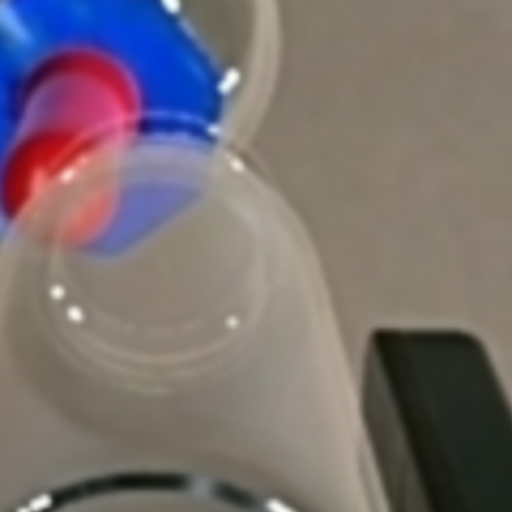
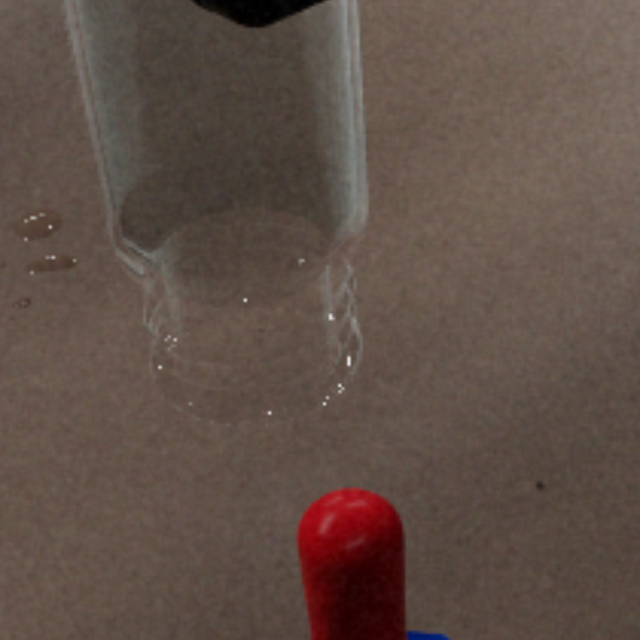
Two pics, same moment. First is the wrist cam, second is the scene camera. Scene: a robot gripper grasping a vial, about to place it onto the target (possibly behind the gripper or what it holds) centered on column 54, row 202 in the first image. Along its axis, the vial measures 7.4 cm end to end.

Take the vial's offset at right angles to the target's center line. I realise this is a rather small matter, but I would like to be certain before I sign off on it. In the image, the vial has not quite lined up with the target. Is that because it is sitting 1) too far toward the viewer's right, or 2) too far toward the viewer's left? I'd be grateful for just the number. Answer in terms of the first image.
1
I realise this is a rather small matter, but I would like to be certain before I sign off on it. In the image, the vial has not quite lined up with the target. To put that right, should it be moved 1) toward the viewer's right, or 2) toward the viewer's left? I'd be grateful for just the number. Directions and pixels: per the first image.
2
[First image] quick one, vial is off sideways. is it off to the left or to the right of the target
to the right
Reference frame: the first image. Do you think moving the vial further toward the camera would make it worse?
Yes
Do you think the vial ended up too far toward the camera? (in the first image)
Yes
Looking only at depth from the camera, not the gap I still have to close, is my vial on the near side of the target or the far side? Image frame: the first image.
It's on the near side.
